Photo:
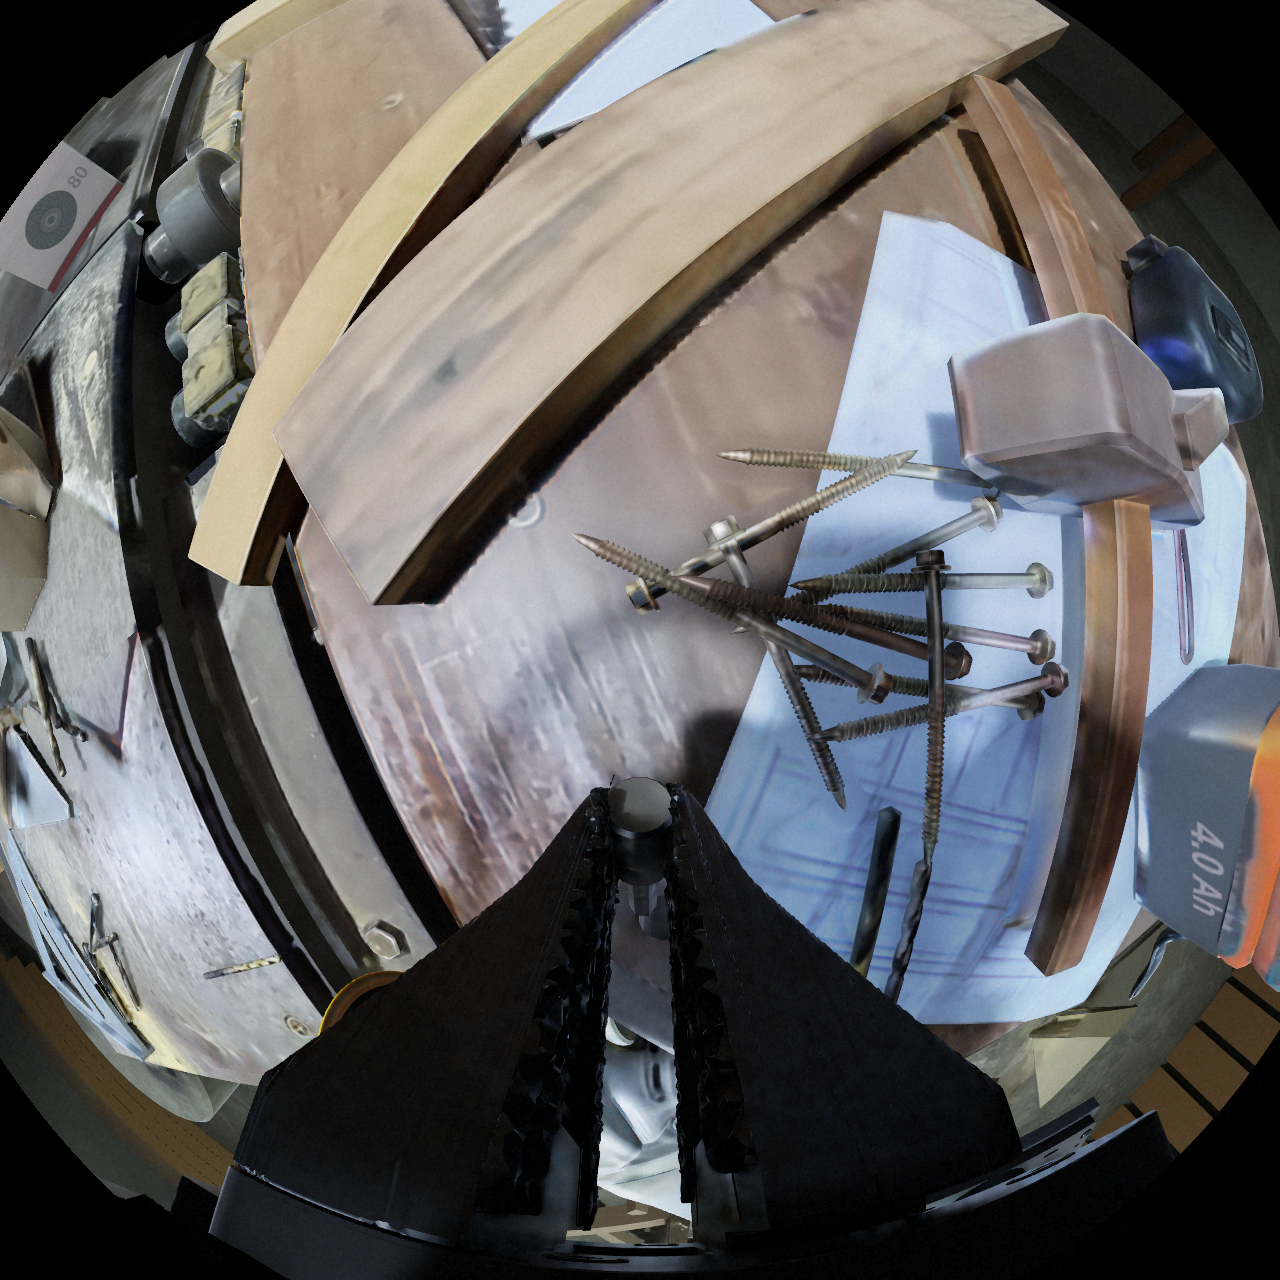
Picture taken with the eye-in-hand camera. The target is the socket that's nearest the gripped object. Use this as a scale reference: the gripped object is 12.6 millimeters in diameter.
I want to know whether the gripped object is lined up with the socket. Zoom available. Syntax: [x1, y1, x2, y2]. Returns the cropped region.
[560, 750, 830, 1020]
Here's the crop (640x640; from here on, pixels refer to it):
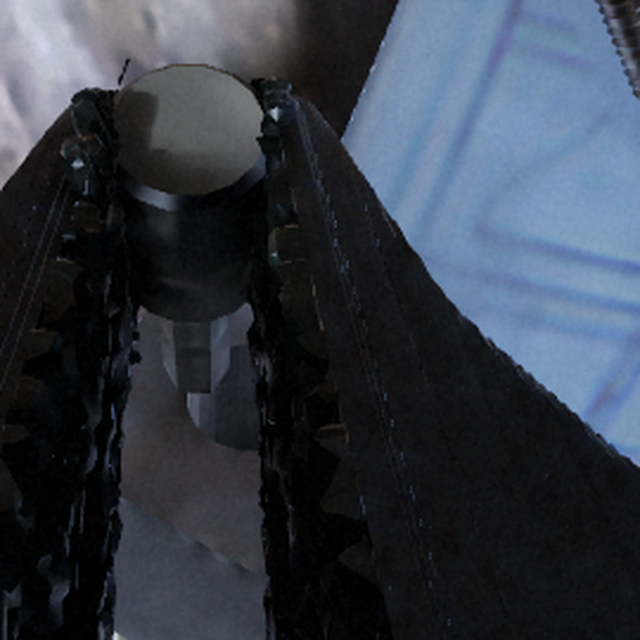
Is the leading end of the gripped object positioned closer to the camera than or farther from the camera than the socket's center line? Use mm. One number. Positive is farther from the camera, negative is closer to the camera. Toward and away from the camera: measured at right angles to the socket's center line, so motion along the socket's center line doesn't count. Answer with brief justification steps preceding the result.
Leading end at (196, 369), socket at (253, 396)
Gap along the axis ≈ 2.7 mm
Pushed straight in, it lands at (196, 383)
Its miss has a component of 11.8 px farther from the camera
Scale that way ≈ 7.95 px/mm
Offset = 11.8 / 7.95 = 1.5 mm
So: 1.5
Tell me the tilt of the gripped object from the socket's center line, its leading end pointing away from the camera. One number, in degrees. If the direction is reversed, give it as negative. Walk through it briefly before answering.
If it were straight, the gripped object would be seen about 33° from end-on
It's seen about 21° from end-on
Its tail end leans 33 - 21 = 12° closer to the camera, so its leading end points farther from the camera
So: 12
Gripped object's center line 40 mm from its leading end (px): (189, 177)
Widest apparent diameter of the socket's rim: 133 px
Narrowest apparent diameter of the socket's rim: 107 px
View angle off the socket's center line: 32°
